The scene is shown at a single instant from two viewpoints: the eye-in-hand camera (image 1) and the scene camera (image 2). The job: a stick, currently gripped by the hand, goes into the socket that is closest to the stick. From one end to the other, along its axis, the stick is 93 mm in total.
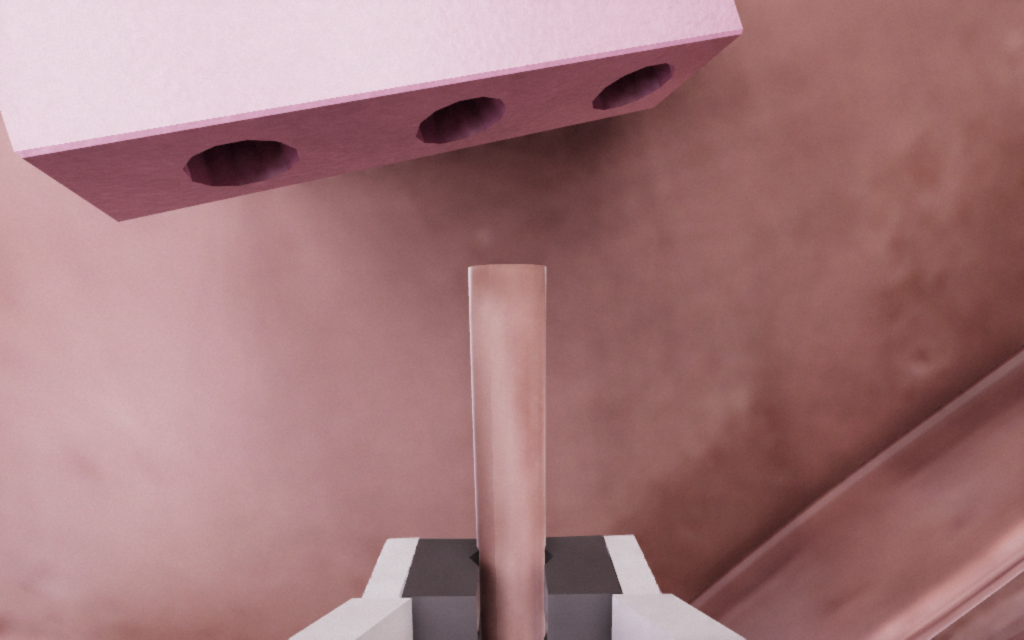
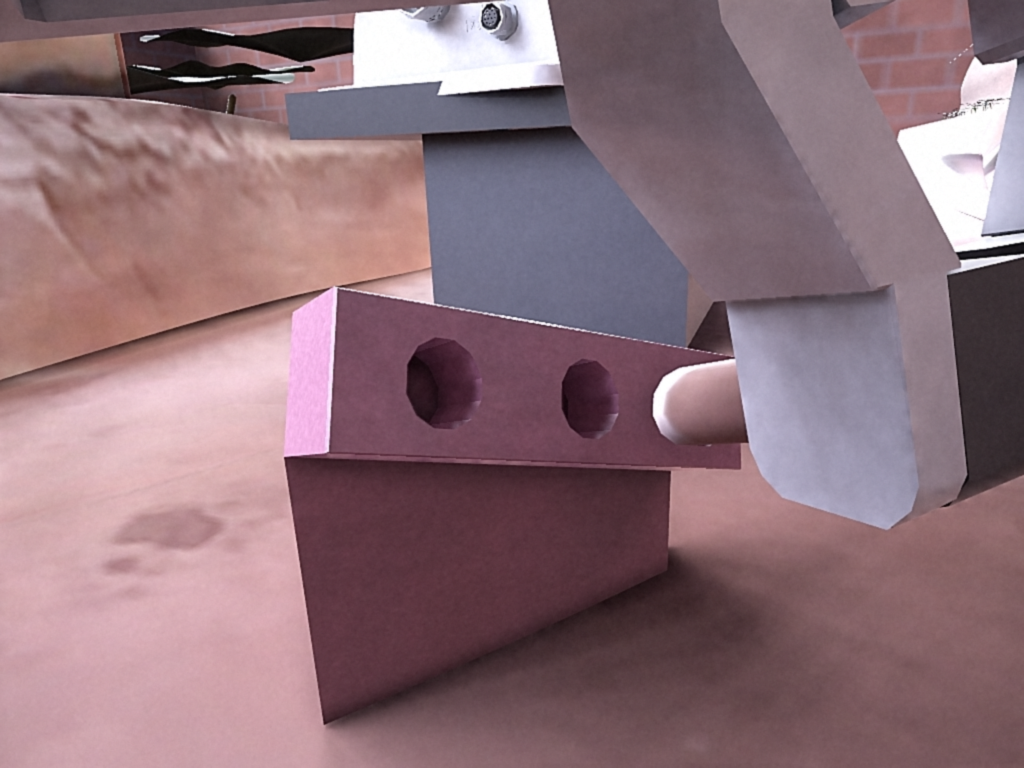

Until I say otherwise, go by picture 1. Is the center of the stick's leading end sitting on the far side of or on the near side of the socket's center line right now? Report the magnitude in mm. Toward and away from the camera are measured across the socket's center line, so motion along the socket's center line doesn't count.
Far side, 3.3 mm

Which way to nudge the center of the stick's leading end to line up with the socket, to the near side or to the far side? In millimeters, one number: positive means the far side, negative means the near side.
-3.3

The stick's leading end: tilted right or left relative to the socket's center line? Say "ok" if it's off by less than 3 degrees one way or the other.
Right

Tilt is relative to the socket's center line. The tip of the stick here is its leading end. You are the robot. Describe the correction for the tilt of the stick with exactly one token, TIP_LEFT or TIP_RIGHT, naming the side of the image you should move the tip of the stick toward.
TIP_LEFT
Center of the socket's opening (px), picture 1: (461, 121)
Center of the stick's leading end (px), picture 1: (507, 267)
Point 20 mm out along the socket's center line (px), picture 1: (504, 253)
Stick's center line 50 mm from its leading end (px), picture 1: (511, 594)
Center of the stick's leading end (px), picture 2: (686, 406)
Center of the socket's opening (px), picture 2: (590, 398)
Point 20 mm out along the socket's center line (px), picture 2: (673, 387)
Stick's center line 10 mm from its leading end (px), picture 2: (724, 406)
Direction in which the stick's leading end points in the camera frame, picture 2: [-0.30, 0.03, 0.95]
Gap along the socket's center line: 21.7 mm
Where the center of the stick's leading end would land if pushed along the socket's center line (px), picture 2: (594, 416)
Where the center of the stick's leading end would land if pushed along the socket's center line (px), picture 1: (462, 129)

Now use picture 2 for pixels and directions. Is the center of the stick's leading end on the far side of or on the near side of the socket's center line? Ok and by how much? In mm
Far side, 0.4 mm

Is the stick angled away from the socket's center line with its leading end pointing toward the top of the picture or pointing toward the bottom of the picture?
Up

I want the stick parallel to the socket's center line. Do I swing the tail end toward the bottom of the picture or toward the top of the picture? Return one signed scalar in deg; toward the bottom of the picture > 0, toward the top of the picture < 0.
-3
